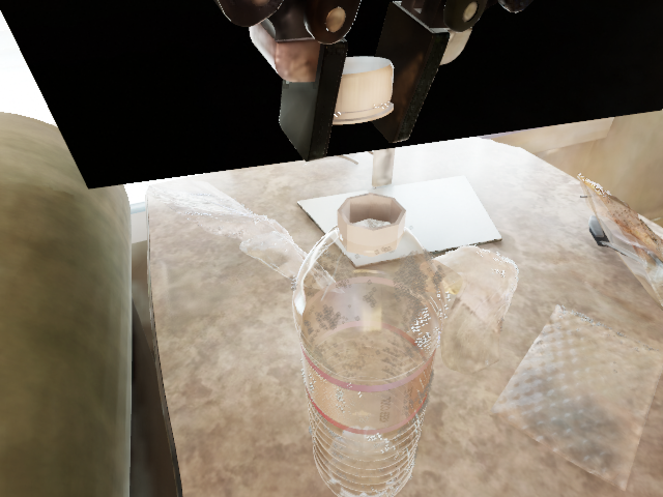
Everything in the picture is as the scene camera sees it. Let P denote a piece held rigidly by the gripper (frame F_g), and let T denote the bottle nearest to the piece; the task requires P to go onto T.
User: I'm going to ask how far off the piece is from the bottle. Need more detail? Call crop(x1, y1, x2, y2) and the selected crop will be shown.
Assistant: crop(230, 10, 490, 270)
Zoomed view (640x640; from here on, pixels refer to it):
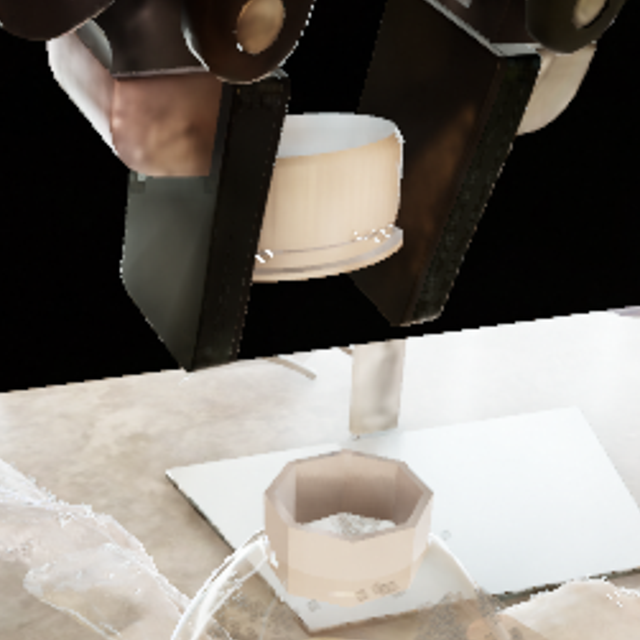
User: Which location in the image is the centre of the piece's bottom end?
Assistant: (290, 247)
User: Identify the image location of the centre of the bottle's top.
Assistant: (348, 492)
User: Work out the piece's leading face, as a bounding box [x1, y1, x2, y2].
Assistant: [178, 216, 402, 283]
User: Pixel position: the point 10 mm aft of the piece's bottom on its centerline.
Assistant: (286, 168)
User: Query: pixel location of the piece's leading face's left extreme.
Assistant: (178, 253)
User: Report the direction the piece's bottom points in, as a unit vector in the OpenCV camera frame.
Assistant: [0.07, 0.82, 0.57]
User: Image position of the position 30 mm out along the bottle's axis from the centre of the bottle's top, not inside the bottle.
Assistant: (358, 295)
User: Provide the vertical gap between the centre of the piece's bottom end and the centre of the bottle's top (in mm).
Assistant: 32.5
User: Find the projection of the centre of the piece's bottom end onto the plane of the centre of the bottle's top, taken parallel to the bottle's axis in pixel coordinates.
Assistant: (289, 455)
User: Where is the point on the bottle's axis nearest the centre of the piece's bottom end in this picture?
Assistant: (359, 275)
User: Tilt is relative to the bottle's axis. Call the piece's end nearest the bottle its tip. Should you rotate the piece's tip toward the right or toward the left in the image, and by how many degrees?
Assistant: Toward the left, 3.3°
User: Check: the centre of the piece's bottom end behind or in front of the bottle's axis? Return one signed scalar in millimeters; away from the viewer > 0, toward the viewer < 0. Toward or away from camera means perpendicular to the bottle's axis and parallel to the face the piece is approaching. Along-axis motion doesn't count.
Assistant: 10.1
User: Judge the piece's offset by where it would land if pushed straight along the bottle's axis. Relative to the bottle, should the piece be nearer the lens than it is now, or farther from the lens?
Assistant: Nearer
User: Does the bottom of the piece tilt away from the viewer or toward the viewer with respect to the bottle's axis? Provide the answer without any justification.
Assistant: toward
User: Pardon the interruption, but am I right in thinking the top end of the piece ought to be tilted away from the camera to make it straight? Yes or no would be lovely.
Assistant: No
